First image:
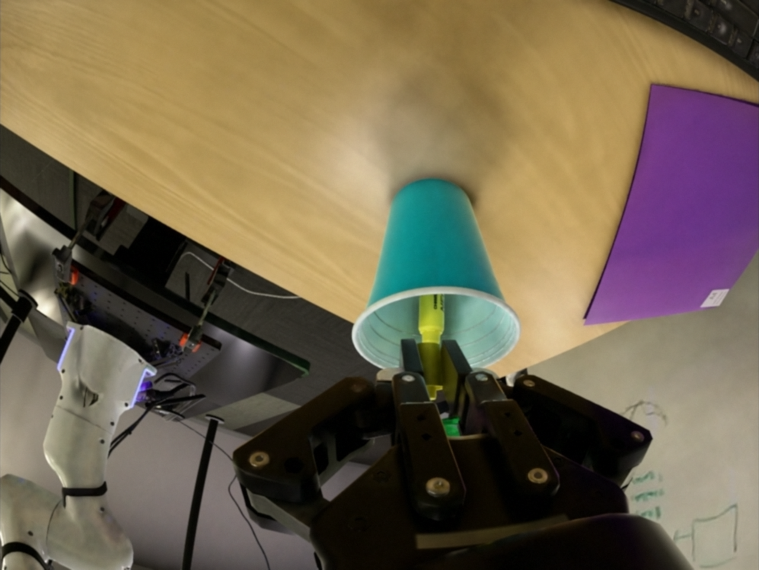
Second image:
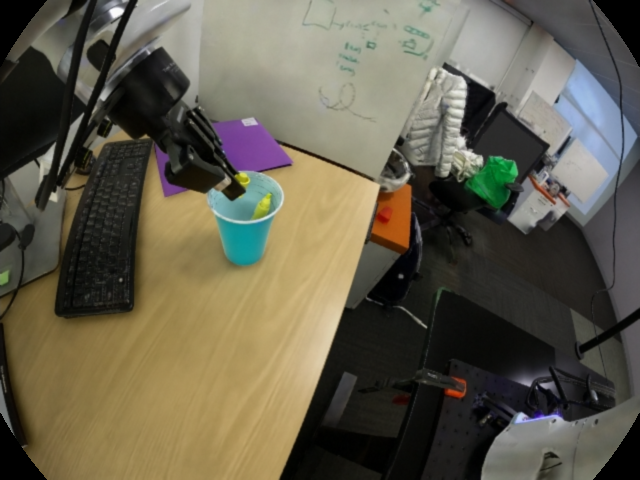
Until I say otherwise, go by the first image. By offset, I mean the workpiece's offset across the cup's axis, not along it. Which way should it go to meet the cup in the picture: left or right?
Right
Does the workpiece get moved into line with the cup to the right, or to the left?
right
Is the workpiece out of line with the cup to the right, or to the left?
left
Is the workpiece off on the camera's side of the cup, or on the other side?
the camera's side
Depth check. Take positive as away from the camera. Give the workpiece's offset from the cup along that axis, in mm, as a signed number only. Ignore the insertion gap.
-12
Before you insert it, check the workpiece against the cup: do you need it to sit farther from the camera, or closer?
Farther
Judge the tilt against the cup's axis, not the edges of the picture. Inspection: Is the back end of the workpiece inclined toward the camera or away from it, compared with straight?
The back end is inclined 13.6° away from the camera.
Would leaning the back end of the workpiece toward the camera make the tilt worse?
No
